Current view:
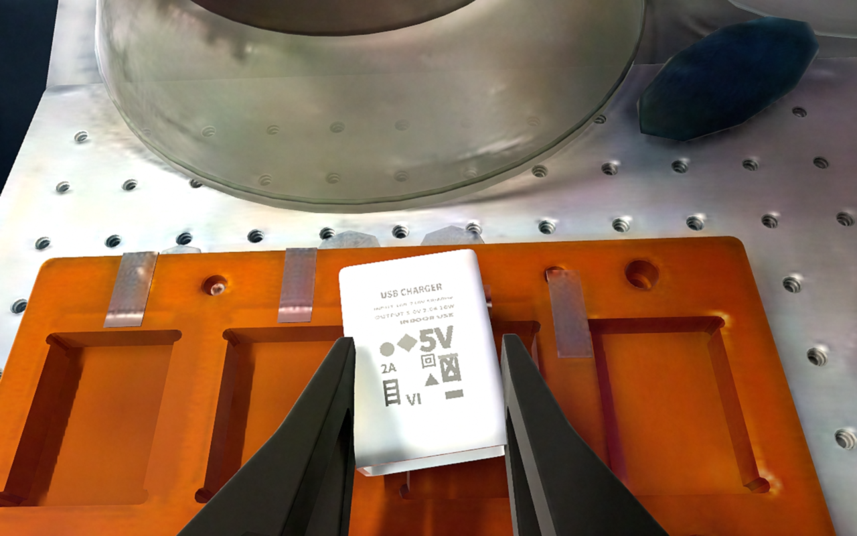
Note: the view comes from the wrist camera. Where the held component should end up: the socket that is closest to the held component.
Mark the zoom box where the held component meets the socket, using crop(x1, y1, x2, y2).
crop(240, 66, 710, 536)
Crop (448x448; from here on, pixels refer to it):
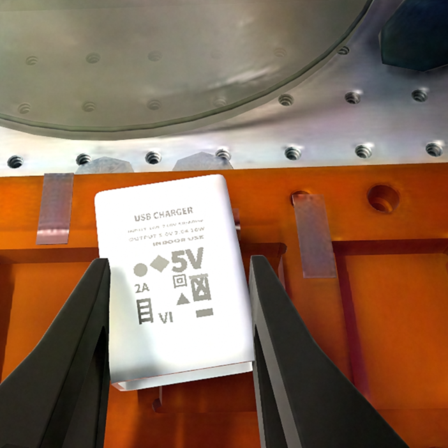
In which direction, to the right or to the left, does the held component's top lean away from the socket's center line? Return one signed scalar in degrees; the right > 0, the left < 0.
0
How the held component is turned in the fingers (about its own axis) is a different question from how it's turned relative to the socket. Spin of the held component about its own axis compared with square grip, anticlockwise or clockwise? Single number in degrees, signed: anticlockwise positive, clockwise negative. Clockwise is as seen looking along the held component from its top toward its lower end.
+8
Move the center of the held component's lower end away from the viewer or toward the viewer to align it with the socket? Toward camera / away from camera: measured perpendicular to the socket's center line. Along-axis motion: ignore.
toward
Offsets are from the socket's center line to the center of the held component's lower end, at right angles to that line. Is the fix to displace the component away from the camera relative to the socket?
No
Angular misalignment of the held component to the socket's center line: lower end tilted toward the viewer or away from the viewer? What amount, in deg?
away, 9°
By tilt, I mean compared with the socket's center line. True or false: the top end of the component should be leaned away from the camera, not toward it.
True
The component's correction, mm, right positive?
12.7 mm
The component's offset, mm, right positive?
-12.7 mm
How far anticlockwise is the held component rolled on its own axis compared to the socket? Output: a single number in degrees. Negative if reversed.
+8
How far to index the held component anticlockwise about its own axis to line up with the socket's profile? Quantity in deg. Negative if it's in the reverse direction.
-8
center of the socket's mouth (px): [223, 321]
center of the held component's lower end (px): [175, 292]
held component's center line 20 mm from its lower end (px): [172, 273]
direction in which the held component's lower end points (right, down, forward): [0.03, 0.38, 0.93]
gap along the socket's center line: 8.0 mm
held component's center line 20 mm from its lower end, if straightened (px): [172, 261]
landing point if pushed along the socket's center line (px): [176, 302]
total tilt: 9°
